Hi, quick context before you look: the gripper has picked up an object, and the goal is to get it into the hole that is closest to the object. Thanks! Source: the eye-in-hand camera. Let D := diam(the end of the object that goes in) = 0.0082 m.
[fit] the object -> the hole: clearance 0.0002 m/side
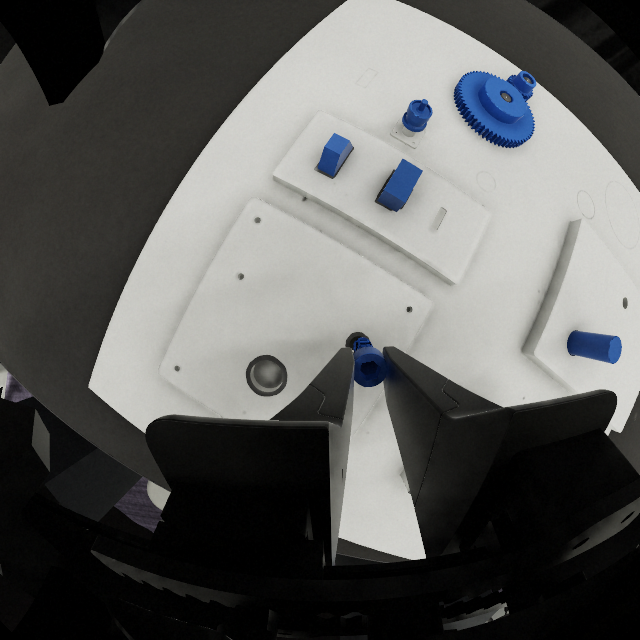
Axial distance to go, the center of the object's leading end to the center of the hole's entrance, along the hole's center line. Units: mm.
Can't tell exactly from nearly end-on: about 15 to 31 mm. A side view would settle it.
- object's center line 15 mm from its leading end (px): (365, 357)
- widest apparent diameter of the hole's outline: 18 px
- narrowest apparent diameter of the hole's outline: 17 px
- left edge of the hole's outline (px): (349, 344)
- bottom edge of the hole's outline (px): (357, 353)
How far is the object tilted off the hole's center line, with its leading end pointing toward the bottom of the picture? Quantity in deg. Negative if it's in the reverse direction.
-10
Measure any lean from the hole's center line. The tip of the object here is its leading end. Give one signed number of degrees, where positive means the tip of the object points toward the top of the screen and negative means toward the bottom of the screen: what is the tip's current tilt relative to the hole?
10
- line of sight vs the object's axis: 18°
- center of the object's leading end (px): (362, 345)
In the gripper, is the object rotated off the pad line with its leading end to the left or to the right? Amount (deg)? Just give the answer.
0°
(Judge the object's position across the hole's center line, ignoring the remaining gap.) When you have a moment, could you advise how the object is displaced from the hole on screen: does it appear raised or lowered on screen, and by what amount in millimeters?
Raised, 2.3 mm
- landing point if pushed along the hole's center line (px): (356, 340)
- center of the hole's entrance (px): (358, 344)
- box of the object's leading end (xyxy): [352, 336, 371, 354]
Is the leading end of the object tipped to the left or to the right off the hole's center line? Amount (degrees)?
right, 3°
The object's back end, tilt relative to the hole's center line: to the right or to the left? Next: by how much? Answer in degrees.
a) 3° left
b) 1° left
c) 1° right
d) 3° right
a
